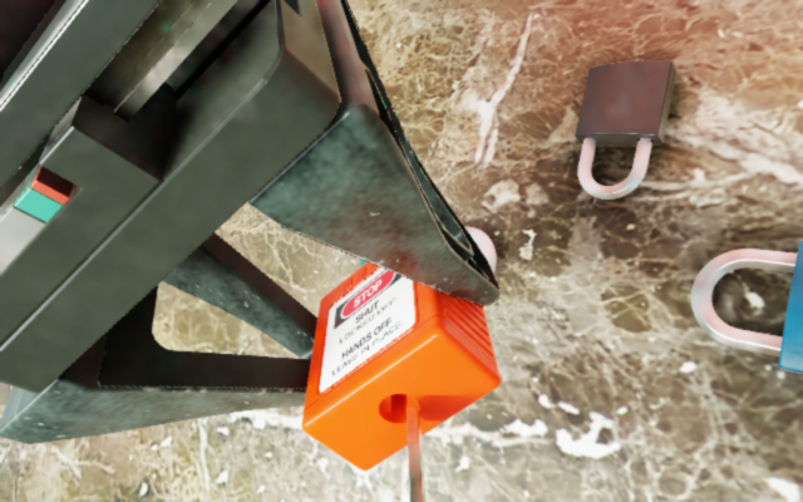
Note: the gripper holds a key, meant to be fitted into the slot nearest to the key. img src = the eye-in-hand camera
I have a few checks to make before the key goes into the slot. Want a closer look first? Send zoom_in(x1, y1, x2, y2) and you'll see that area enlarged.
zoom_in(310, 312, 500, 502)
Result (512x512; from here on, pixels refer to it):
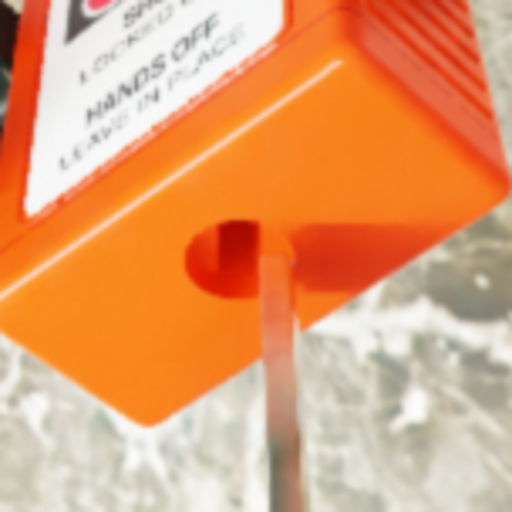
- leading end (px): (277, 264)
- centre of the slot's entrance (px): (239, 260)
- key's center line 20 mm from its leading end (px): (288, 484)
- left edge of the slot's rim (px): (183, 262)
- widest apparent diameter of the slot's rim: 110 px
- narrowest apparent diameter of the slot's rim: 79 px
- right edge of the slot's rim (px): (294, 257)
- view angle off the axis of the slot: 46.3°
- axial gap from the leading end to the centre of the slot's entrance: 0.001 m
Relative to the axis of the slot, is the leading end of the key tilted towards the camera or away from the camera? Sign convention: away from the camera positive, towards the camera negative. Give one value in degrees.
4.0
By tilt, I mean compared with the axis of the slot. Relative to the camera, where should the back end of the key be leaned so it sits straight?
Away from the camera
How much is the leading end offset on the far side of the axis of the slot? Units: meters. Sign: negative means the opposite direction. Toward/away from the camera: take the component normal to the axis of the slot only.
0.000
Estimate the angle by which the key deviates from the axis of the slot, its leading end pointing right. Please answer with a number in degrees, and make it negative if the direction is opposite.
0.4
